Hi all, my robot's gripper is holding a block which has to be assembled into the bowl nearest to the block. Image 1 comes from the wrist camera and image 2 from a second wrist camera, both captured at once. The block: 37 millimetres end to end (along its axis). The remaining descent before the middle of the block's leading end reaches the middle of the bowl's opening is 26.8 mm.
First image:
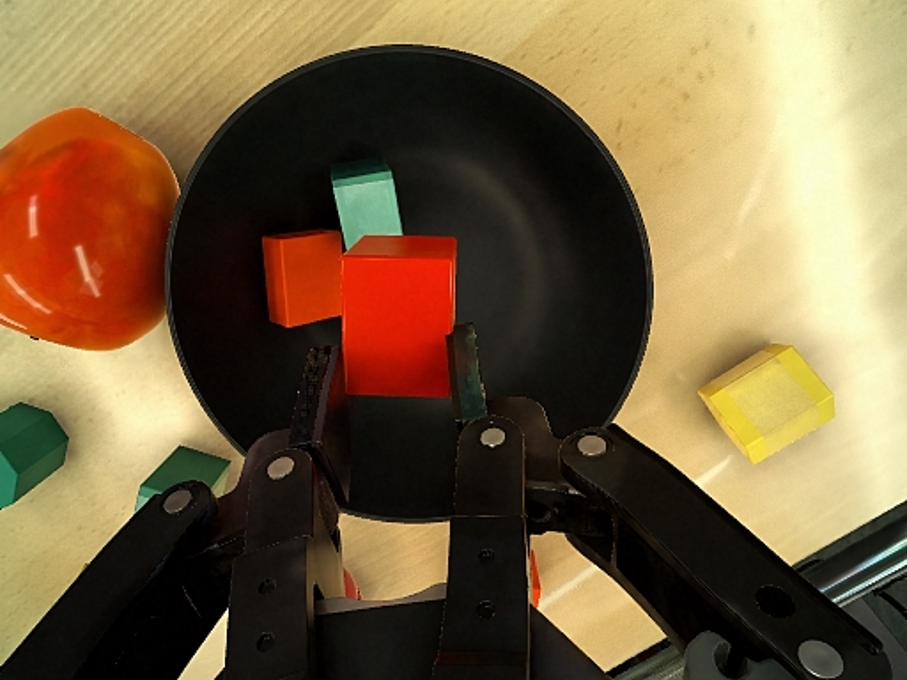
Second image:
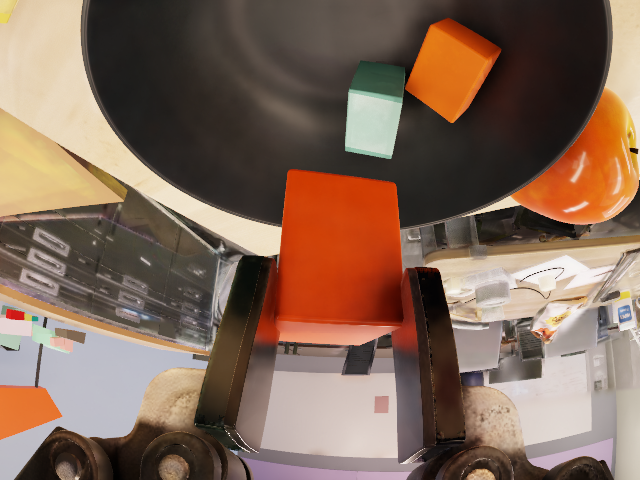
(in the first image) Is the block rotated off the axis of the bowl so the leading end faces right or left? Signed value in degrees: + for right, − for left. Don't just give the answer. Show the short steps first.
Leading end at [409, 295]
30 mm back along its center line: [400, 322]
If it were straight, that would be at [399, 321]
The difference has a component of 1.0 px right
At about 3.9 px/mm, that's 1.0 / 3.9 = 0.3 mm
Its rear end leans asin(0.3 / 30) = 1° that way, so its leading end points left
=> -1
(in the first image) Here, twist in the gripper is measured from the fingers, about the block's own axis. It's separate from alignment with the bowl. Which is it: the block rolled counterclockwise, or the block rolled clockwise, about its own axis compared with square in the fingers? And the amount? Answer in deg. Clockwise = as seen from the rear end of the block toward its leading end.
10 degrees clockwise
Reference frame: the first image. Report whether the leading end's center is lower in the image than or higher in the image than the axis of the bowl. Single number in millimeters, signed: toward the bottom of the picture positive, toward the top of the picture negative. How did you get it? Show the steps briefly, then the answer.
Leading end at [409, 295], bowl at [407, 311]
Gap along the axis ≈ 26.8 mm
Pushed straight in, it lands at [416, 278]
Its miss has a component of 33.3 px toward the top of the picture
Scale that way ≈ 2.82 px/mm
Offset = 33.3 / 2.82 = 11.8 mm
=> -11.8
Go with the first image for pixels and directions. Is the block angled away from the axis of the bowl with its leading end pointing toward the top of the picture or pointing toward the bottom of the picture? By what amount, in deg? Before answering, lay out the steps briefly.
Leading end at [409, 295]
30 mm back along its center line: [400, 322]
If it were straight, that would be at [399, 321]
The difference has a component of 1.4 px toward the bottom of the picture
At about 3.77 px/mm, that's 1.4 / 3.77 = 0.4 mm
Its rear end leans asin(0.4 / 30) = 1° that way, so its leading end points toward the top of the picture
=> 1 degree up
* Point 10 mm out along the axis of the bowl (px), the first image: [405, 318]
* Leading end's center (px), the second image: [331, 209]
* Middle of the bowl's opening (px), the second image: [349, 116]
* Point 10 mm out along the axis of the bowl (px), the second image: [349, 140]
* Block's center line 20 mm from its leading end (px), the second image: [329, 274]
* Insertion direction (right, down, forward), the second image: [0.04, -0.91, 0.41]
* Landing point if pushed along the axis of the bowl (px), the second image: [333, 140]
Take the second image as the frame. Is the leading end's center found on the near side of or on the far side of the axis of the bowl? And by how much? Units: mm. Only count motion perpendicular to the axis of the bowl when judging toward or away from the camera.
11.1 mm to the far side
